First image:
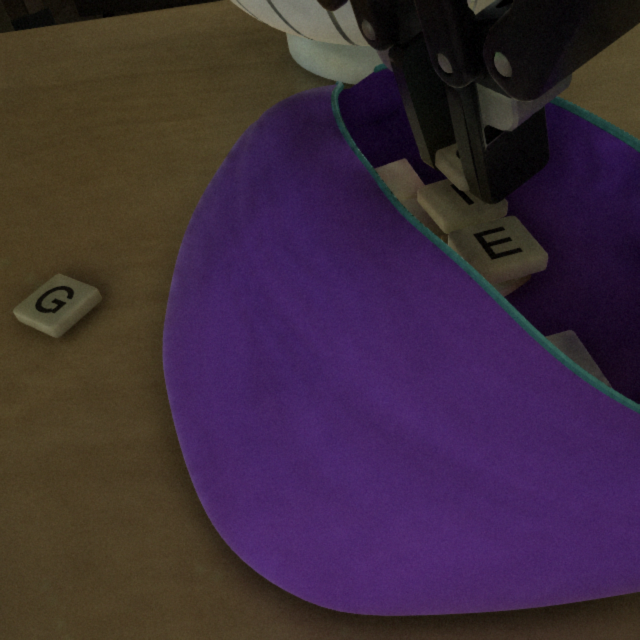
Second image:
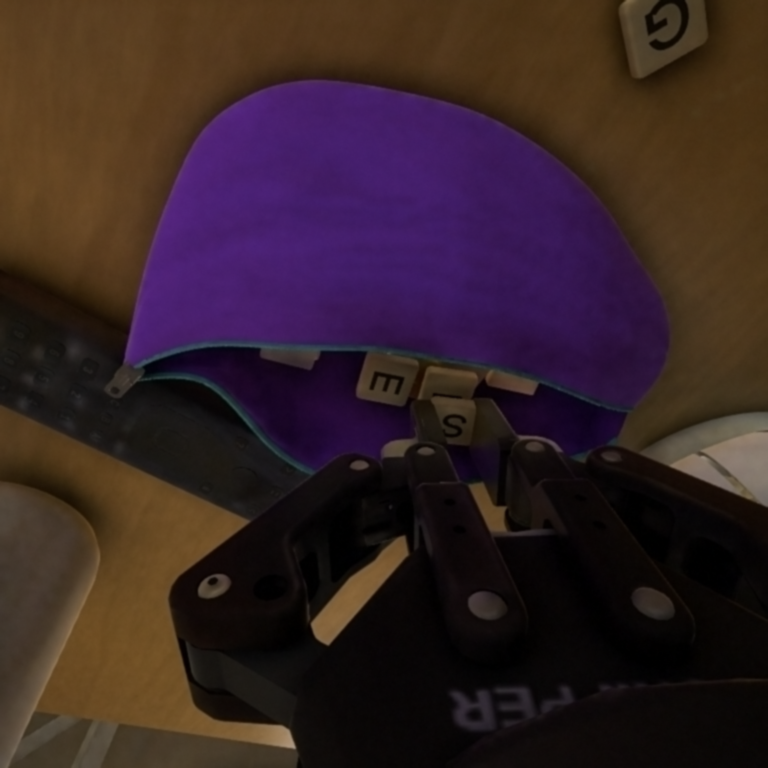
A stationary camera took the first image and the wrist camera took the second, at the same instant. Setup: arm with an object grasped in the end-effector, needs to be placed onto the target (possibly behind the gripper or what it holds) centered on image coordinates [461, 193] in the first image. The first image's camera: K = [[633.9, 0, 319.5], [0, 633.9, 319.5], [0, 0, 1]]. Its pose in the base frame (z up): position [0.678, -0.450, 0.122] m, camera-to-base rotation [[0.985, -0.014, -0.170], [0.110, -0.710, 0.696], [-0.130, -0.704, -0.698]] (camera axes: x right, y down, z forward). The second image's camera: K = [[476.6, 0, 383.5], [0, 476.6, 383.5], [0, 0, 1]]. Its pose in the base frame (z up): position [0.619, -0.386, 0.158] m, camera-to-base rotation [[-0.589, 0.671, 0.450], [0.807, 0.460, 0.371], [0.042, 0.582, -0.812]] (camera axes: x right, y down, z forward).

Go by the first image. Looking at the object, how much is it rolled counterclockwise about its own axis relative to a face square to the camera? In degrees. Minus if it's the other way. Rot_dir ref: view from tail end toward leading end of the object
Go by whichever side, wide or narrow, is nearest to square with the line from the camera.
32

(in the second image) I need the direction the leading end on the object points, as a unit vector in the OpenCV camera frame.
[-0.04, -0.63, 0.78]

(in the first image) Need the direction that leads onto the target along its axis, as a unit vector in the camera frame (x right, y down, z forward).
[0.13, 0.70, 0.70]

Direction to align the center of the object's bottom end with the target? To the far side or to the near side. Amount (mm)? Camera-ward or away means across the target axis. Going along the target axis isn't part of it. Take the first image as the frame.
4.2 mm to the near side

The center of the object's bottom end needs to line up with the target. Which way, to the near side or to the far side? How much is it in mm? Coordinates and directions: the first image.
4.2 mm to the near side

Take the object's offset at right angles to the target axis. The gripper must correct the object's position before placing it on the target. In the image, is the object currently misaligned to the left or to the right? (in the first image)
To the right

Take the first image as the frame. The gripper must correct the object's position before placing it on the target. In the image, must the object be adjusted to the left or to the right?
To the left

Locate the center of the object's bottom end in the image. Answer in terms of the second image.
(450, 417)

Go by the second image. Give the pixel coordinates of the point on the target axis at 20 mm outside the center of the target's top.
(456, 433)

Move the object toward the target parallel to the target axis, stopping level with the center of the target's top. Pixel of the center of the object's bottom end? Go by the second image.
(448, 408)

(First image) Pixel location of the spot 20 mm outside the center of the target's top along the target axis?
(463, 126)

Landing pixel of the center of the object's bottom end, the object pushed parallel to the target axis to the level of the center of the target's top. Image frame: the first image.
(475, 184)

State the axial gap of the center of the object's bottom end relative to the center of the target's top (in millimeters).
5.3

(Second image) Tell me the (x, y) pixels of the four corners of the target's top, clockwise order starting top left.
(428, 372), (479, 379), (464, 419), (416, 413)

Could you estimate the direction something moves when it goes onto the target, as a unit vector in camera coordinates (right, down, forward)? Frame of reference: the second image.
[-0.04, -0.58, 0.81]

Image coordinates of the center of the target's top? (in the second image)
(447, 396)

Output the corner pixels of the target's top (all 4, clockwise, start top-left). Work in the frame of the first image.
(415, 186), (475, 167), (511, 201), (446, 222)

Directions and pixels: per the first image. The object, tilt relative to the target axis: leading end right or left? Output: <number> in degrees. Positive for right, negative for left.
-3

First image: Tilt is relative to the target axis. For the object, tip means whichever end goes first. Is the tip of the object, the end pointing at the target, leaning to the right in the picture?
No

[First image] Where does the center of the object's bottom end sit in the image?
(475, 168)

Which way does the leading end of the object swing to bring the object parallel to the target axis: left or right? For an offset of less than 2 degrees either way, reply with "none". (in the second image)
none
